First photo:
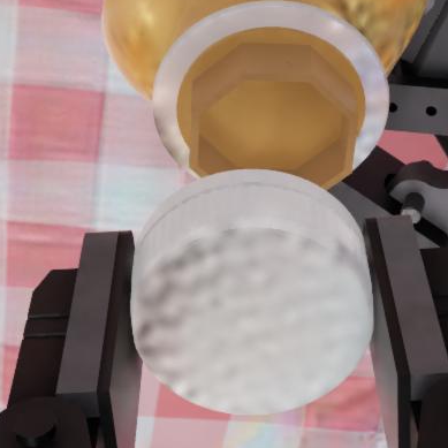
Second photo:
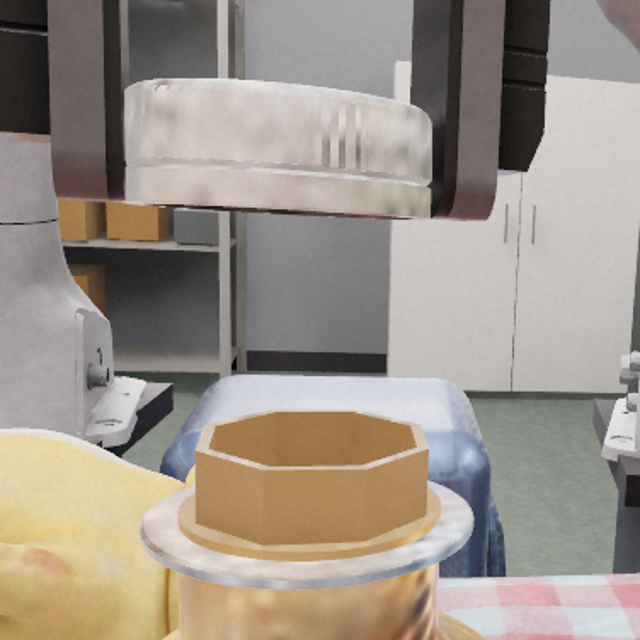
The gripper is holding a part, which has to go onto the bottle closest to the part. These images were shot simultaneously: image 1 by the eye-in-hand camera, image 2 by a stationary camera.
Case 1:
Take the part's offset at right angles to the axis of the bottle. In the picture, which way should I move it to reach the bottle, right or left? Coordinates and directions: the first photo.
right
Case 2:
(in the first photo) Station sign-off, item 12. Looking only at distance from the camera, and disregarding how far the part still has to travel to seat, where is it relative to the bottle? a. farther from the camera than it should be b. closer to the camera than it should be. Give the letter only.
a
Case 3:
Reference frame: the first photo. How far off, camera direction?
2 mm too far from the camera.
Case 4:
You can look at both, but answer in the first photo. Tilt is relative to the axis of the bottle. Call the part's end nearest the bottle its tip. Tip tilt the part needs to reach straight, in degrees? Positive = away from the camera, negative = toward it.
-6°
